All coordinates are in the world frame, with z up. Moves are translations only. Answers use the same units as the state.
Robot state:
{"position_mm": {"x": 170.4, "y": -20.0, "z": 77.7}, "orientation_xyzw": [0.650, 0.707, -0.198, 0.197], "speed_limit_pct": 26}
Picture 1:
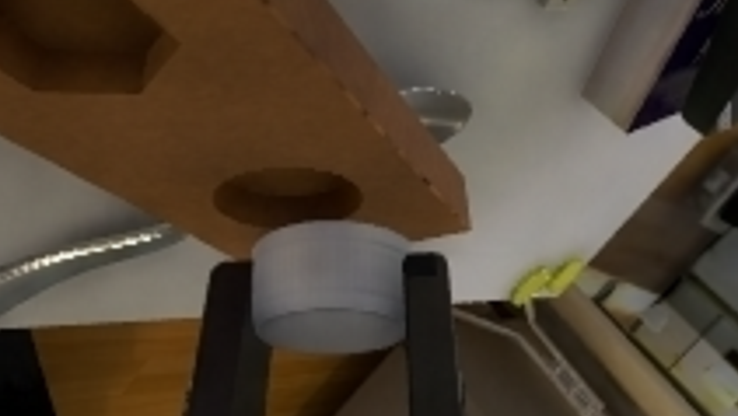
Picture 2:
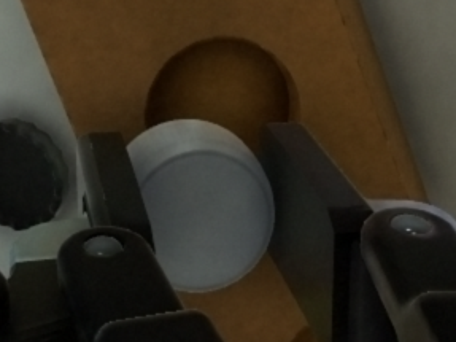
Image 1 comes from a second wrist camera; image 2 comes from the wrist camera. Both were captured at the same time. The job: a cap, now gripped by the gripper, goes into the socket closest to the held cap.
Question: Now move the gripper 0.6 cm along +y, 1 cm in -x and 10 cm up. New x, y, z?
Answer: {"x": 160.4, "y": -14.0, "z": 177.7}
